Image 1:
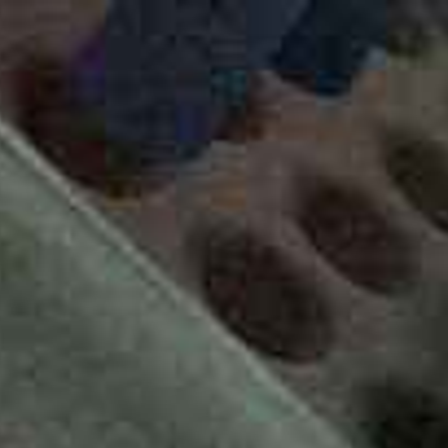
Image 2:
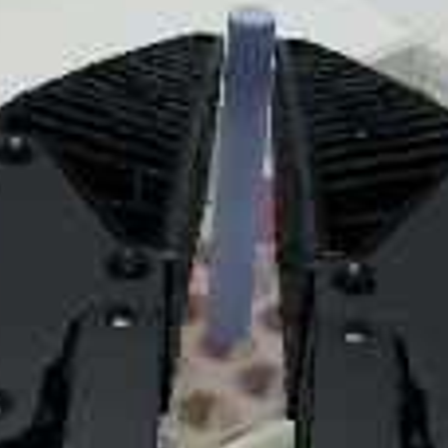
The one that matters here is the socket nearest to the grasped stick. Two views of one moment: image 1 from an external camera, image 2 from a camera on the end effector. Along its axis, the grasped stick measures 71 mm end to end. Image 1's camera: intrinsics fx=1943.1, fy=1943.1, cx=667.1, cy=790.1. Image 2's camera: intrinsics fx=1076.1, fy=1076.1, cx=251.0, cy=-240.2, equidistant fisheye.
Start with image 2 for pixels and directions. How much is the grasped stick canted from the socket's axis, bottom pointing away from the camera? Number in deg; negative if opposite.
-2
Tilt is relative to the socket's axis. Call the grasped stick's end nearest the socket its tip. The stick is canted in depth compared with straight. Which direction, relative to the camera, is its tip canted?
Toward the camera
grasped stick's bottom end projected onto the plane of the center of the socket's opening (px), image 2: (226, 335)
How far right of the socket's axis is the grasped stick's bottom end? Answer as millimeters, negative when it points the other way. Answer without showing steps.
-2
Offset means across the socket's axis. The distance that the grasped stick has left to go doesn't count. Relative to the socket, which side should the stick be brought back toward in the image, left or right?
Right
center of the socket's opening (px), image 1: (92, 141)
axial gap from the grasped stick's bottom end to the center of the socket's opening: 2 mm
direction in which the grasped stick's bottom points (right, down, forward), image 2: [-0.07, 0.97, 0.22]
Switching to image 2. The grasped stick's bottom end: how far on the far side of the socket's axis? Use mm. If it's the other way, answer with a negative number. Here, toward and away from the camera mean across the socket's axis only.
3
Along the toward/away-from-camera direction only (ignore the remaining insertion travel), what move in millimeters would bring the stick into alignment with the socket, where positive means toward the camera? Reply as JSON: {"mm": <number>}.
{"mm": 3}
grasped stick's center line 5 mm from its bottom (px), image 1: (183, 44)
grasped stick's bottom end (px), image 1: (141, 107)
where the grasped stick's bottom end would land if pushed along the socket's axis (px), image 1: (126, 131)
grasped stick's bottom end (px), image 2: (227, 328)
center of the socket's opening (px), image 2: (234, 345)
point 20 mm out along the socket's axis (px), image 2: (240, 272)
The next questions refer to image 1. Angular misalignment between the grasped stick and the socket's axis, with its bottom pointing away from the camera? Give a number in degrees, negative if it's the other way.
-1
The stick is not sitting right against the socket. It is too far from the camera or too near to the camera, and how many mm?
Too far from the camera, by 3 mm.
